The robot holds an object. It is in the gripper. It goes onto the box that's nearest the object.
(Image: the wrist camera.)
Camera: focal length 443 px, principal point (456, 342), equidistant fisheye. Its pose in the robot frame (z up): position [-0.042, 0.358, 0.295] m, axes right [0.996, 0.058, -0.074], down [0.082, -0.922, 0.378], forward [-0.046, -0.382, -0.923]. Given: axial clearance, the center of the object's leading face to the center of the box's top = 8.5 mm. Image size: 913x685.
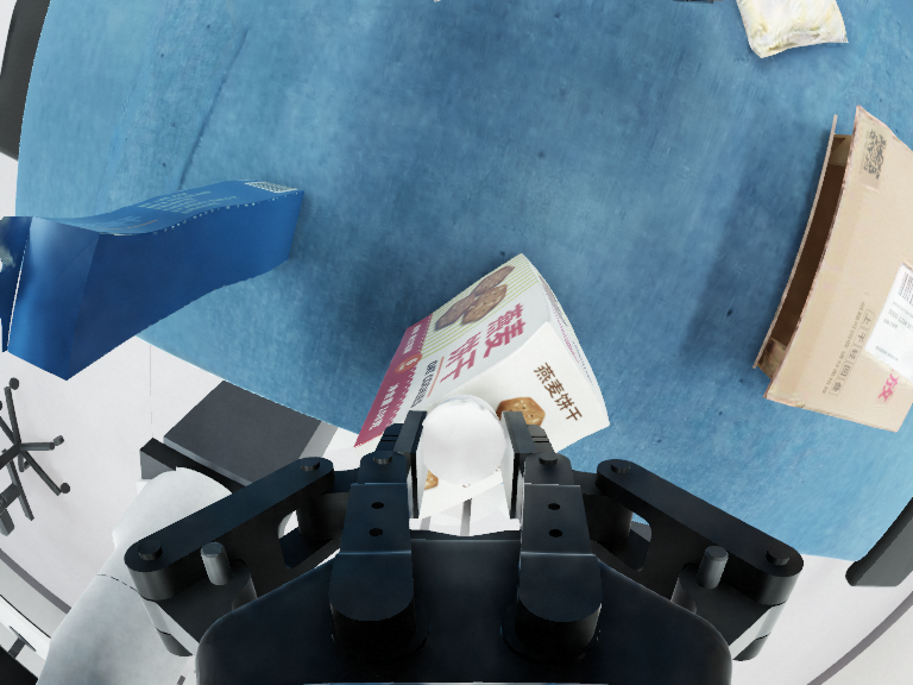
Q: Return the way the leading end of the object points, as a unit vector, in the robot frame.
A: [0.01, -0.33, -0.94]
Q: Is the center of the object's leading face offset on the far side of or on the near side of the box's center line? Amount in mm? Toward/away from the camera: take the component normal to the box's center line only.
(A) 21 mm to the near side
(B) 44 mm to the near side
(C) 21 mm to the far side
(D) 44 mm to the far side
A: A
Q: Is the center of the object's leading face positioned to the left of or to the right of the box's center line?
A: Right
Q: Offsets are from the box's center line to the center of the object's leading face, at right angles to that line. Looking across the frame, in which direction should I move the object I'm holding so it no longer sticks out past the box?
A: To the left.
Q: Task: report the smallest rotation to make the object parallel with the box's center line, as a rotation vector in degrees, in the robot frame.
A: [19, 0, 0]
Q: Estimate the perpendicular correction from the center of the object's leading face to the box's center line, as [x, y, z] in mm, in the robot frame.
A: [-4.5, -20.4, 0.0]
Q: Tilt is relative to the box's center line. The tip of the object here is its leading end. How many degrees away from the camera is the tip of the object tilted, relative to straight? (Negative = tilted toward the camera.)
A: 19°
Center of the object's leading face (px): (464, 428)
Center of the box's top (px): (451, 458)
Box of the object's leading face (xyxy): [429, 394, 499, 461]
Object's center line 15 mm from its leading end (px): (462, 439)
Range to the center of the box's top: 18.0 cm
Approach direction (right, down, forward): [0.07, -0.38, 0.92]
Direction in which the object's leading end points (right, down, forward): [0.06, -0.05, 1.00]
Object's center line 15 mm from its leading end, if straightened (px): (461, 453)
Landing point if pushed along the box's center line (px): (465, 416)
